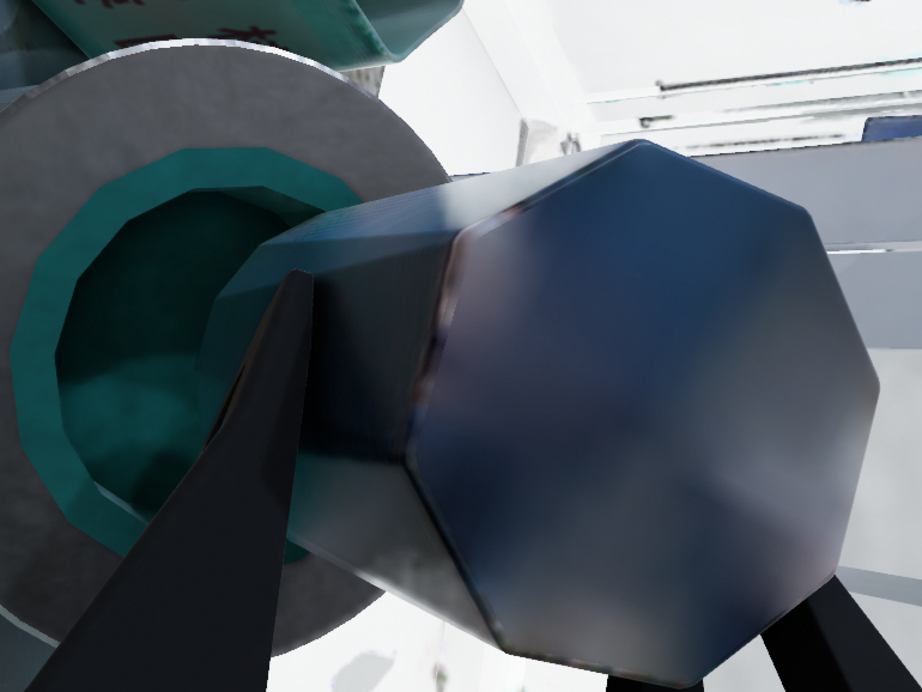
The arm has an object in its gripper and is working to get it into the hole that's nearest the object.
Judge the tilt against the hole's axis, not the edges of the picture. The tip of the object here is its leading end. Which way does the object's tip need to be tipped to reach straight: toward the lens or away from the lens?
Toward the lens, by 13°.

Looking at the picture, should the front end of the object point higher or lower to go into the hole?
higher

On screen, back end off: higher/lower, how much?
Higher, 2°

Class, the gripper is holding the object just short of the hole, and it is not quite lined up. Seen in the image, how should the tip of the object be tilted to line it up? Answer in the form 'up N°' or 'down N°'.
up 2°

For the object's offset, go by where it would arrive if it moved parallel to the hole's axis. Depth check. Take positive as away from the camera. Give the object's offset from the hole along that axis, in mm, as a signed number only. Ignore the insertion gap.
+25.5

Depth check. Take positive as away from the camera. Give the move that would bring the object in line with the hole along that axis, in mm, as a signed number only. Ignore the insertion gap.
-25.5

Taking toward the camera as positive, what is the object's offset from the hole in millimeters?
-25.5 mm
